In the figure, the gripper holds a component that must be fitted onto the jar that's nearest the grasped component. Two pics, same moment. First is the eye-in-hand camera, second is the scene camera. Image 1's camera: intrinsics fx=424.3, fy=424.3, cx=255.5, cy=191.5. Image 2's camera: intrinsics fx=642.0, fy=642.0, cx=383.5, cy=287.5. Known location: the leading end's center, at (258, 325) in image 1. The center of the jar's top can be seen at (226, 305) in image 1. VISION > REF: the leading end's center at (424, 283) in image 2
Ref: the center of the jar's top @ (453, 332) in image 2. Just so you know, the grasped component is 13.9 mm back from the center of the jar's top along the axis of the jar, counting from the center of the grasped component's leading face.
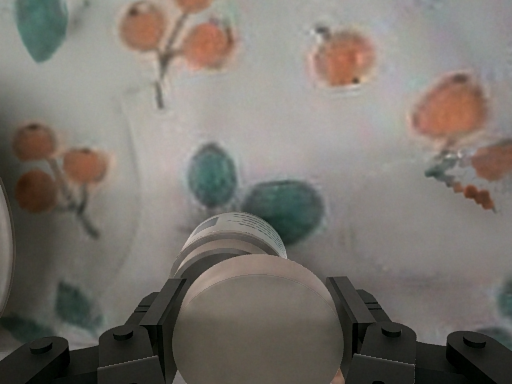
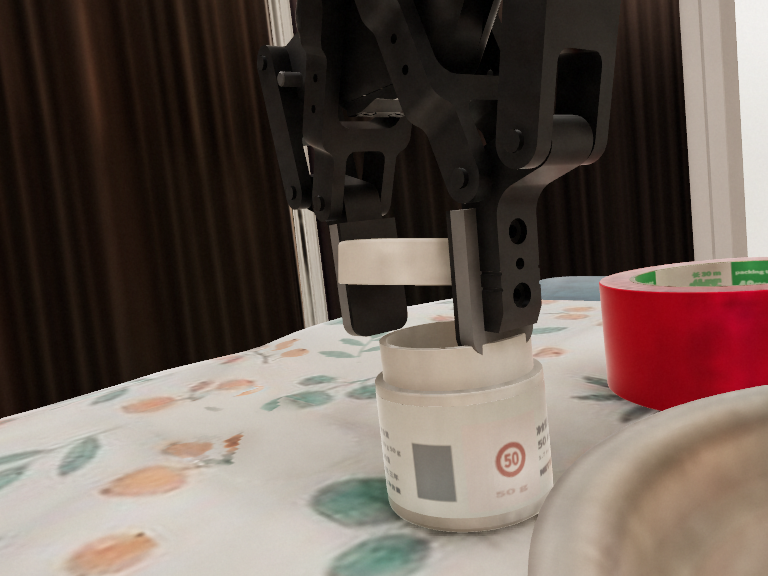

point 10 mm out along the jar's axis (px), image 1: (224, 319)
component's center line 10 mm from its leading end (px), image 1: (257, 345)
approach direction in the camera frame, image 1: [0.02, -0.18, 0.98]
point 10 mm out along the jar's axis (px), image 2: (450, 297)
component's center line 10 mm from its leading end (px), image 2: (424, 249)
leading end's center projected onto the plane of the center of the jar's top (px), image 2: (428, 329)
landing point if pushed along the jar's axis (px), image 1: (258, 306)

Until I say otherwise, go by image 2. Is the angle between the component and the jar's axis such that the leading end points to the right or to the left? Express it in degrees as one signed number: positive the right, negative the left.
-6

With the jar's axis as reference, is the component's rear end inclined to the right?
yes

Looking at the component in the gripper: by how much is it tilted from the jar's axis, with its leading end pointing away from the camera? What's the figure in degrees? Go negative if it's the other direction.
-5

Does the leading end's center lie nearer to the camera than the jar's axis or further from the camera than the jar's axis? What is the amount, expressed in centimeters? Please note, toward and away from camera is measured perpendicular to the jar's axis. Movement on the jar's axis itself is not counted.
0.89 cm further
